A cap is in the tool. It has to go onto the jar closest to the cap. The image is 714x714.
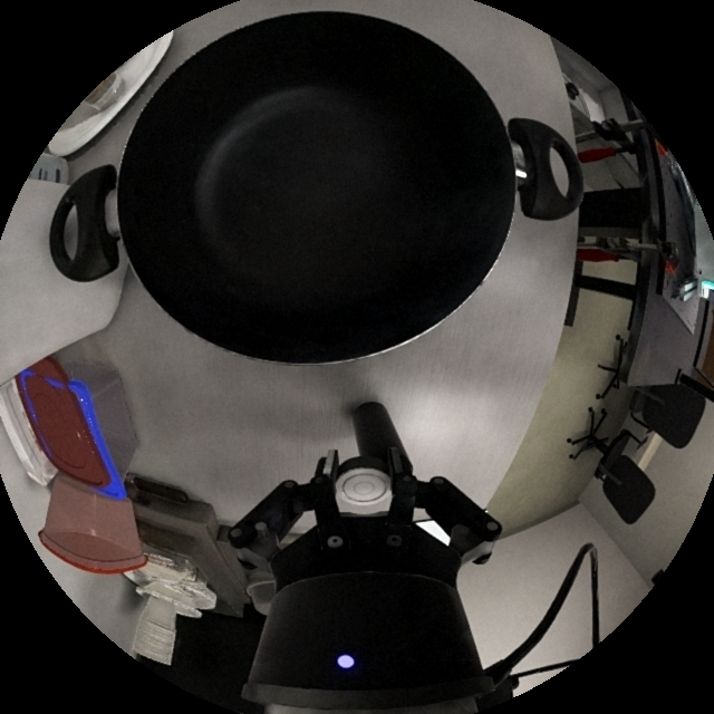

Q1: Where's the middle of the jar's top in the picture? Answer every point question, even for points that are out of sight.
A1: (389, 475)

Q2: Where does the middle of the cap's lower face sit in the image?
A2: (363, 475)

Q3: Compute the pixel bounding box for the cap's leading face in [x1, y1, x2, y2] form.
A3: [336, 455, 391, 492]

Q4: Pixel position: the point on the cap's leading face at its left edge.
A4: (336, 479)

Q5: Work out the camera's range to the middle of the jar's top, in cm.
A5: 21.7 cm

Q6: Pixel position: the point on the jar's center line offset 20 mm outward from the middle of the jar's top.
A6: (395, 493)

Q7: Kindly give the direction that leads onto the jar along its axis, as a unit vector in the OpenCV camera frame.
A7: [-0.13, -0.35, 0.93]

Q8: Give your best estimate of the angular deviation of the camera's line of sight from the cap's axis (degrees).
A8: 47.1 deg

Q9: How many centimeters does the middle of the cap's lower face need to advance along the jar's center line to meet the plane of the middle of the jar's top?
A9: 1.0 cm

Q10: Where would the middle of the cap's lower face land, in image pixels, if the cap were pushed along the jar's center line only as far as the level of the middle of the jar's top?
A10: (361, 466)

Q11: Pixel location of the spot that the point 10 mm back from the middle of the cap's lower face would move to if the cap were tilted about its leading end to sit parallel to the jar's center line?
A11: (365, 485)

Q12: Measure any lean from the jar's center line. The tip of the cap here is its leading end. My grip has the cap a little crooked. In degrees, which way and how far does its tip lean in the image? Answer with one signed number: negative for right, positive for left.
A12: -7.1°

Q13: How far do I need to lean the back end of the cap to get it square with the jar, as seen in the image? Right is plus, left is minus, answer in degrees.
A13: 7.1°

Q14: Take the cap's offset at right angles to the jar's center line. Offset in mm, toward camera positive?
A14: 19 mm

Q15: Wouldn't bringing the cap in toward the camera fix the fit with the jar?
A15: No

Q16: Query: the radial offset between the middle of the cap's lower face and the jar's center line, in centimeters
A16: 2.7 cm
